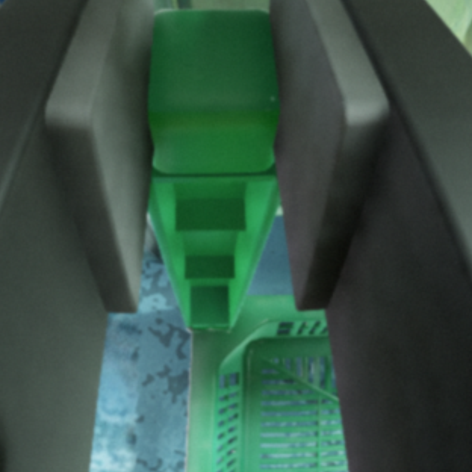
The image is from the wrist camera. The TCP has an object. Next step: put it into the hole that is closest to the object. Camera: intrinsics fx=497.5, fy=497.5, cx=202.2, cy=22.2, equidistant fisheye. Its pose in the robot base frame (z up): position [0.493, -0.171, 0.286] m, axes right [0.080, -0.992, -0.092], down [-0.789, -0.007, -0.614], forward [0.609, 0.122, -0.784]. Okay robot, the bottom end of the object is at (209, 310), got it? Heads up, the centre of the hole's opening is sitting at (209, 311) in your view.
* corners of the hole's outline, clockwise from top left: (191, 292), (229, 293), (228, 329), (190, 328)
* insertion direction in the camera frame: [0.09, 0.61, 0.78]
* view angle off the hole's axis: 7 degrees
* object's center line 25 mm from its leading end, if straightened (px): (204, 306)
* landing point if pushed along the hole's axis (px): (209, 310)
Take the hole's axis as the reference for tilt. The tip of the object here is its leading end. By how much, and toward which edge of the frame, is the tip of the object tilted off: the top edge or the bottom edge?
4° toward the bottom edge
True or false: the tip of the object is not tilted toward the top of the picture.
True
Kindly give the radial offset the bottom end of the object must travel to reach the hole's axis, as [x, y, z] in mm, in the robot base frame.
[-0.1, -0.1, 0.0]
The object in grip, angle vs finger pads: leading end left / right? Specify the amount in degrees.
0 degrees
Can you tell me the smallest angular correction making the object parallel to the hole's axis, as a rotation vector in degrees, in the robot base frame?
[-4, -4, 0]
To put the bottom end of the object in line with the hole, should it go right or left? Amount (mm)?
0 mm
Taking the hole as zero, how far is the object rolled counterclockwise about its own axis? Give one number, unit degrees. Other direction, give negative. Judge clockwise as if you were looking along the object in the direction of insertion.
3
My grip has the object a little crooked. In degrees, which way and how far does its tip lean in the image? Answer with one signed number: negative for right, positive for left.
5°
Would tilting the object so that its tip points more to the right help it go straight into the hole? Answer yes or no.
yes
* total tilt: 6 degrees
